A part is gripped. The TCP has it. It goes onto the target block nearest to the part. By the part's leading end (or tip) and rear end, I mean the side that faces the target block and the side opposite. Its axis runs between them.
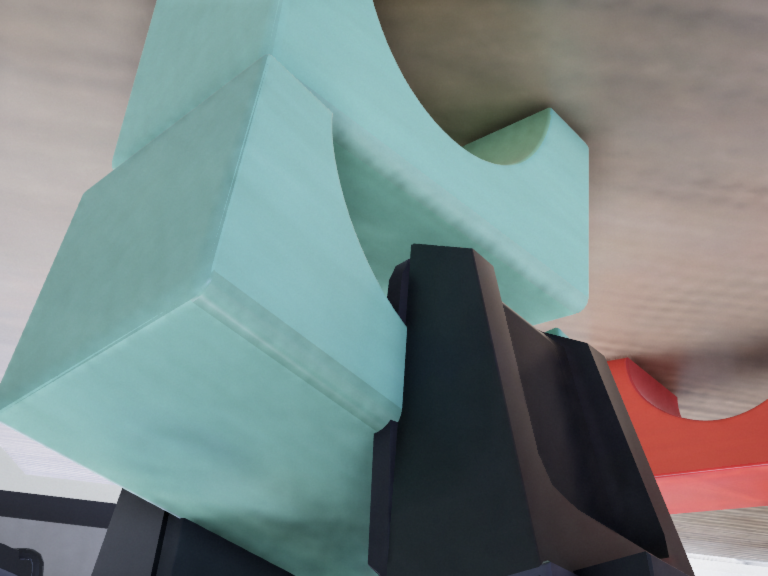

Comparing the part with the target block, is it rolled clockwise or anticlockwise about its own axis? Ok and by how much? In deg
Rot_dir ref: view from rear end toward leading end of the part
0 degrees
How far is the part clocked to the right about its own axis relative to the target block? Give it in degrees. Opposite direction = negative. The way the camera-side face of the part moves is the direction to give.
0
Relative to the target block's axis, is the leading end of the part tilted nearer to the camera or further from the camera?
Further
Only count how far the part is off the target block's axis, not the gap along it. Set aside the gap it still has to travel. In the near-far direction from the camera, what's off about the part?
It's too near the camera.
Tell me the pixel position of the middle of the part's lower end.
[364, 287]
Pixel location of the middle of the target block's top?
[369, 250]
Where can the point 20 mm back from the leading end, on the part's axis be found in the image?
[347, 427]
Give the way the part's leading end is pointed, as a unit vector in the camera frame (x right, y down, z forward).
[0.07, -0.74, 0.67]
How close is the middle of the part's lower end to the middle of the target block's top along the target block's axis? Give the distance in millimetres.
8.1 mm
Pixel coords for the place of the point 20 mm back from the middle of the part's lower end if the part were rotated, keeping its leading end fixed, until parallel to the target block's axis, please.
[346, 447]
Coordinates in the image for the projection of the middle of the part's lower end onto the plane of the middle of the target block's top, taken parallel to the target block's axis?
[370, 230]
